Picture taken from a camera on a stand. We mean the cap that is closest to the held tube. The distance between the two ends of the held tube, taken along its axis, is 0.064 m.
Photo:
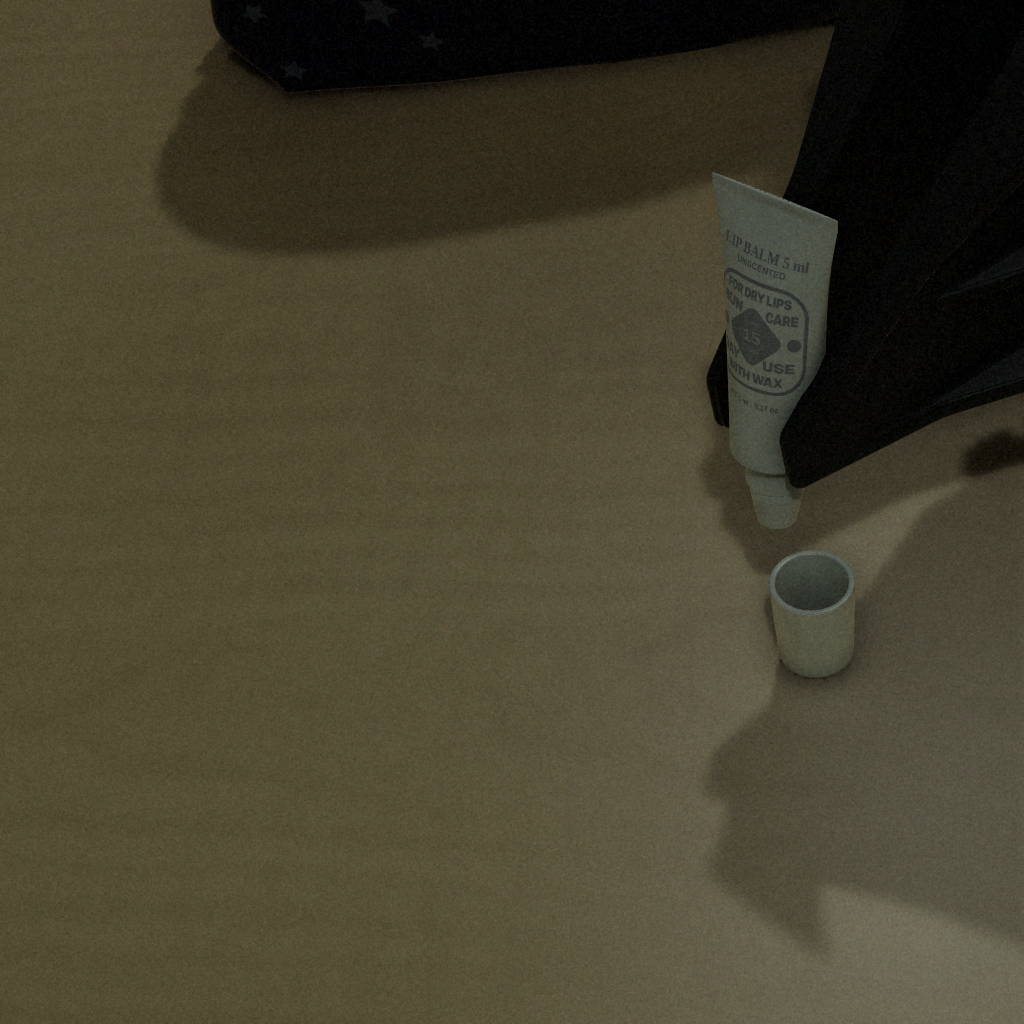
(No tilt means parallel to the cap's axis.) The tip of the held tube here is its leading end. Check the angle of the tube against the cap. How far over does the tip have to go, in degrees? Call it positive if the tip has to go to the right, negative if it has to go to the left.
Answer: +4°
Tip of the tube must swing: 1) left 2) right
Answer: 2
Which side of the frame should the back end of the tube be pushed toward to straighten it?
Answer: Left
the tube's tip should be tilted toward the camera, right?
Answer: no
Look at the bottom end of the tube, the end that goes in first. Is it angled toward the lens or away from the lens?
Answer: toward
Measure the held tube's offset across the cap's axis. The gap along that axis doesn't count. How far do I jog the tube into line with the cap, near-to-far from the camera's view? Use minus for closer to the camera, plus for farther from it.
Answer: -2.1 mm
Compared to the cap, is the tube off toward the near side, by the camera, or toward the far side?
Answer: Toward the far side, 2.1 mm.
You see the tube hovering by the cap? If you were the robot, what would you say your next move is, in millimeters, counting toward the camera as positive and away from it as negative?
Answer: +2.1 mm
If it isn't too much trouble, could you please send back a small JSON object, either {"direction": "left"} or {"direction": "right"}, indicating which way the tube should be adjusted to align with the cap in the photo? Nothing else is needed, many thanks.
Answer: {"direction": "right"}
